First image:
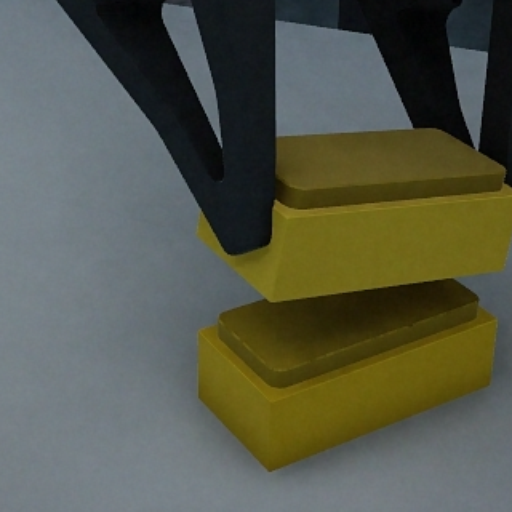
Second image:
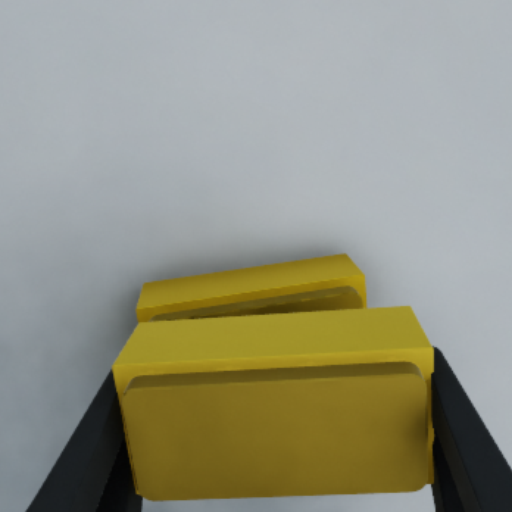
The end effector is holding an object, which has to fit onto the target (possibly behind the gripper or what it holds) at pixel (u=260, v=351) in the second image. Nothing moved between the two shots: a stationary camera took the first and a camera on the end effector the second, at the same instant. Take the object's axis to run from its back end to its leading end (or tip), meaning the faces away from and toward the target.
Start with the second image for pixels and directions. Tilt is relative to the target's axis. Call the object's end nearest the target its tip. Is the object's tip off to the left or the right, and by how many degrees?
The right, 9.6°
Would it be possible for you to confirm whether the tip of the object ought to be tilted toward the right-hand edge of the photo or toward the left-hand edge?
It ought to be tilted toward the left-hand edge.
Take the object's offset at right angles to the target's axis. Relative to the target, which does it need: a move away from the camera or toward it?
away
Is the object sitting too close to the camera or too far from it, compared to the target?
Too close
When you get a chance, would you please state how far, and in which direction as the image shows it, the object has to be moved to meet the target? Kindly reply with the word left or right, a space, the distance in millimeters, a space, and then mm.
left 2.8 mm
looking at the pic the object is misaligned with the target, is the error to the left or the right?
to the right
